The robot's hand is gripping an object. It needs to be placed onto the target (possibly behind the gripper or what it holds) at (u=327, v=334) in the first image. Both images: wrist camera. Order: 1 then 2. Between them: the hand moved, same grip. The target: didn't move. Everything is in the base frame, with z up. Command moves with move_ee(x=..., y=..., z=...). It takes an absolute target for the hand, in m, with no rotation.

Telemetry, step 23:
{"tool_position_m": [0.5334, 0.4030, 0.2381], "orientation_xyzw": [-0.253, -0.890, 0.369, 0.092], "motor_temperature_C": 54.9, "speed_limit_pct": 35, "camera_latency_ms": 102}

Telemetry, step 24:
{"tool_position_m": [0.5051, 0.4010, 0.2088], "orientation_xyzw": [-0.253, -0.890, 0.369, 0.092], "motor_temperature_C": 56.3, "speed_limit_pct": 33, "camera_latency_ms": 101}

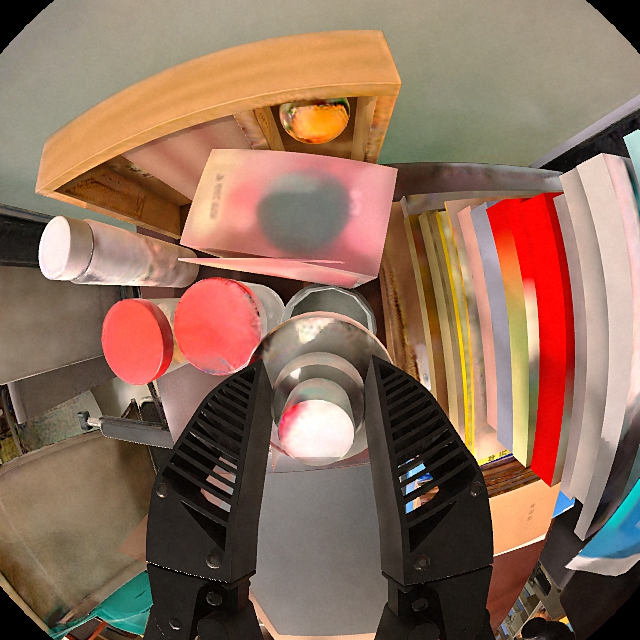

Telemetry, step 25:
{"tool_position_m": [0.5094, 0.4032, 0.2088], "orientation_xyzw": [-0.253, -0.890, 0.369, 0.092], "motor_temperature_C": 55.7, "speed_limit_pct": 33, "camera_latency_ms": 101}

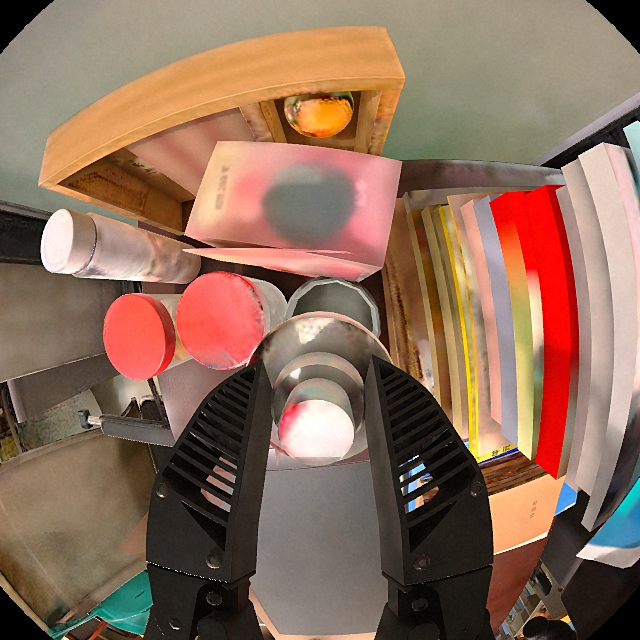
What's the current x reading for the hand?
0.5094 m
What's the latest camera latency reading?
101 ms
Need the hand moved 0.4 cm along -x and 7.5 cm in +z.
move_ee(x=0.5054, y=0.4032, z=0.2838)
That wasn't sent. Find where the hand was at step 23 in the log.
[0.5334, 0.4030, 0.2381]
